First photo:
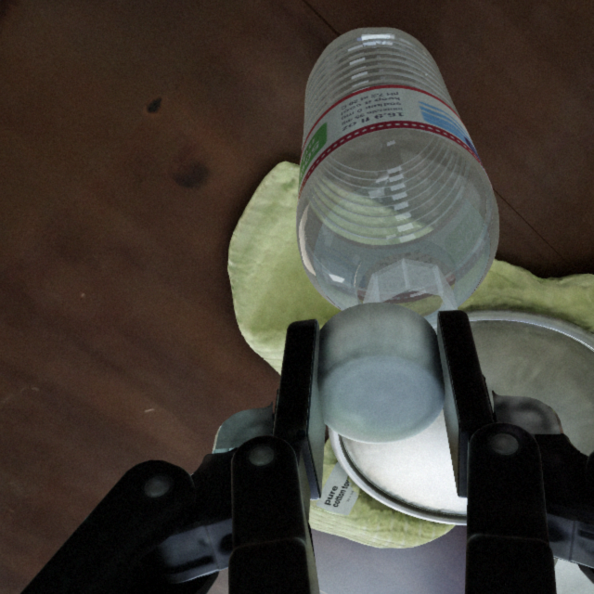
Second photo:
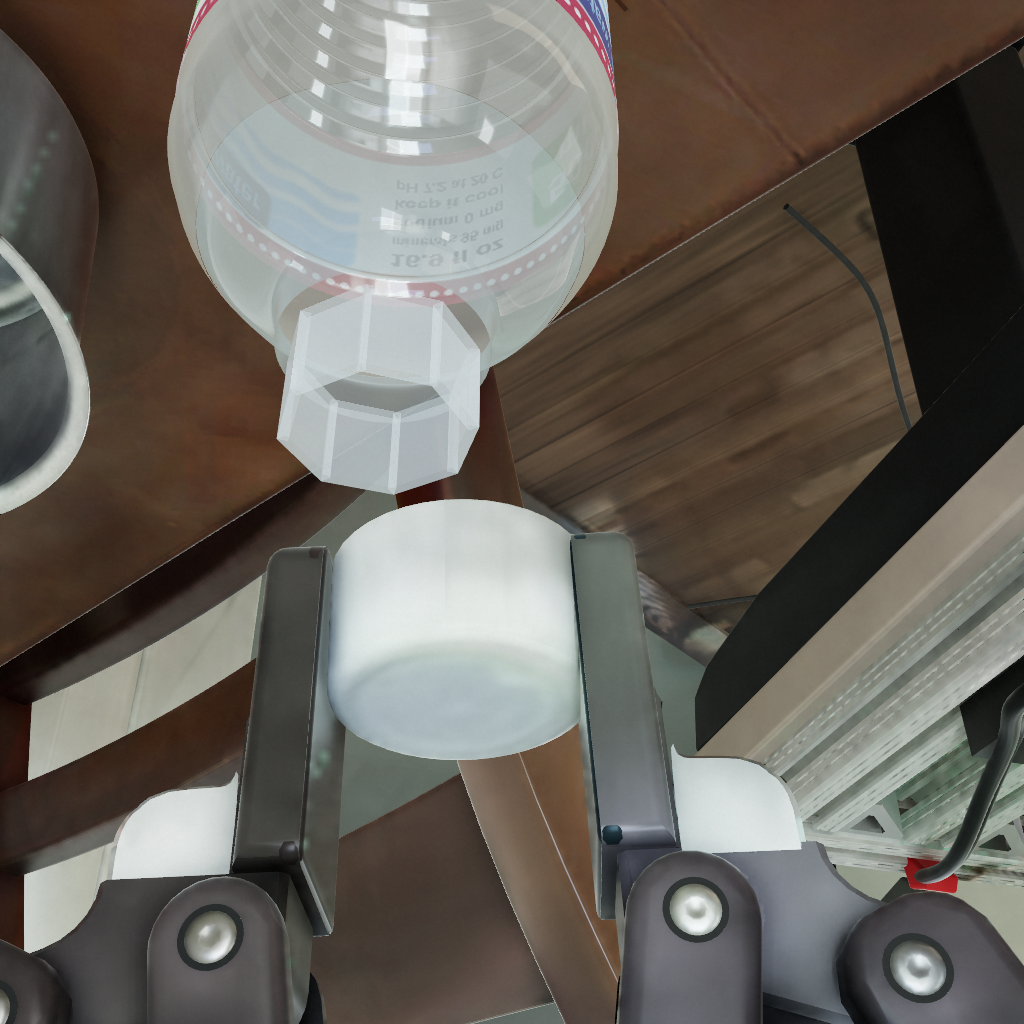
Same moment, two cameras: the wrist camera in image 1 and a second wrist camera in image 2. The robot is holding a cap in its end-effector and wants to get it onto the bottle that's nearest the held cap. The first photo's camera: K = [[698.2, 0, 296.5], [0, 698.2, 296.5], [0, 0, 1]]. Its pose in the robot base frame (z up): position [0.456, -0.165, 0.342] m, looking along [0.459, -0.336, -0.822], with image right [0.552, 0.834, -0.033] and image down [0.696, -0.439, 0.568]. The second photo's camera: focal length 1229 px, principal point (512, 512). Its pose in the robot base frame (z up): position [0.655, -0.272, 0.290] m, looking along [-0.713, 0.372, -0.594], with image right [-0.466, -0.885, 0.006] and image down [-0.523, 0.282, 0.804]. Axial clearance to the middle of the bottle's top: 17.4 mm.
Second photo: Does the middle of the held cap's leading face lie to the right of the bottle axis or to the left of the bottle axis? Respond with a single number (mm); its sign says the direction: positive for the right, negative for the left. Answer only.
+10.8

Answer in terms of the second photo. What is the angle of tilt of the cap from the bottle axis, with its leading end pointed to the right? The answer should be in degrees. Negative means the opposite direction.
-2

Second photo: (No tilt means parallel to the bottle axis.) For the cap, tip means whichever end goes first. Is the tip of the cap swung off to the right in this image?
No.

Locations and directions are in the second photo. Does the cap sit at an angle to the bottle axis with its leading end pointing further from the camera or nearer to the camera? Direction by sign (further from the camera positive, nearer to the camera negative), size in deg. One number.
+1

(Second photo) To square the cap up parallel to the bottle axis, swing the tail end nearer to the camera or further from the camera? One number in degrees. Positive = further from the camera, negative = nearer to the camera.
+1

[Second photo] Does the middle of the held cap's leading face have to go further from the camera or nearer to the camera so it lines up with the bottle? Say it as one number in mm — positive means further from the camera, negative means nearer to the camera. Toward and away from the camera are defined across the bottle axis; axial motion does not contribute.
-4.3

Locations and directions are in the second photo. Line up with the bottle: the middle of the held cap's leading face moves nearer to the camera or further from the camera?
nearer
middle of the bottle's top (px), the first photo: (412, 323)
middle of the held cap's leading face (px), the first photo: (376, 351)
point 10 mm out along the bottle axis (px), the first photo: (416, 347)
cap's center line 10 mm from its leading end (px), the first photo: (377, 380)
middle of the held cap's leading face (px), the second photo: (460, 576)
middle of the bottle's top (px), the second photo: (376, 433)
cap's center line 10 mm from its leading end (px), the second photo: (461, 650)
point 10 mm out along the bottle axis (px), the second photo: (371, 499)
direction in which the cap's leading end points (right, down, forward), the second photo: [-0.03, -0.79, 0.61]
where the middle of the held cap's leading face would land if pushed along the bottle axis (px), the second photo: (463, 460)
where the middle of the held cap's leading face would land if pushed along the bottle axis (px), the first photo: (372, 309)
